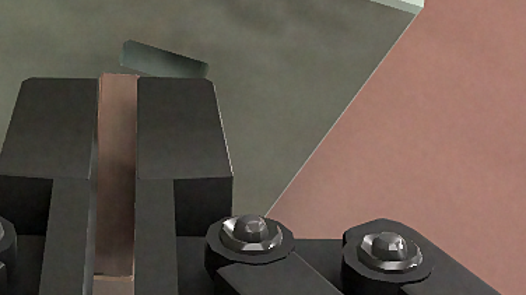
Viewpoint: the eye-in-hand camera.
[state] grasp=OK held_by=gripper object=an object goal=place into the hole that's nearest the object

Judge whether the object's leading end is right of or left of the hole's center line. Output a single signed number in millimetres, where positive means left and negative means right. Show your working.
Leading end at (120, 76), hole at (163, 64)
Gap along the axis ≈ 2.5 mm
Pushed straight in, it lands at (126, 55)
Its miss has a component of 37.9 px left
Scale that way ≈ 9.49 px/mm
Offset = 37.9 / 9.49 = 4.0 mm
Answer: 4.0

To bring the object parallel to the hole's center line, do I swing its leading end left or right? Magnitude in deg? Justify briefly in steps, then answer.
Leading end at (120, 76)
20 mm back along its center line: (112, 262)
If it were straight, that would be at (67, 258)
The difference has a component of 44.3 px right
At about 10.41 px/mm, that's 44.3 / 10.41 = 4.3 mm
Its rear end leans asin(4.3 / 20) = 12° that way, so its leading end points left
Answer: Right, 12°
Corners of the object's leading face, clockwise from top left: (101, 71), (141, 74), (139, 81), (99, 77)
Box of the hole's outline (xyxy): [116, 38, 211, 89]
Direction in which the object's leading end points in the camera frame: [0.04, -0.81, 0.58]
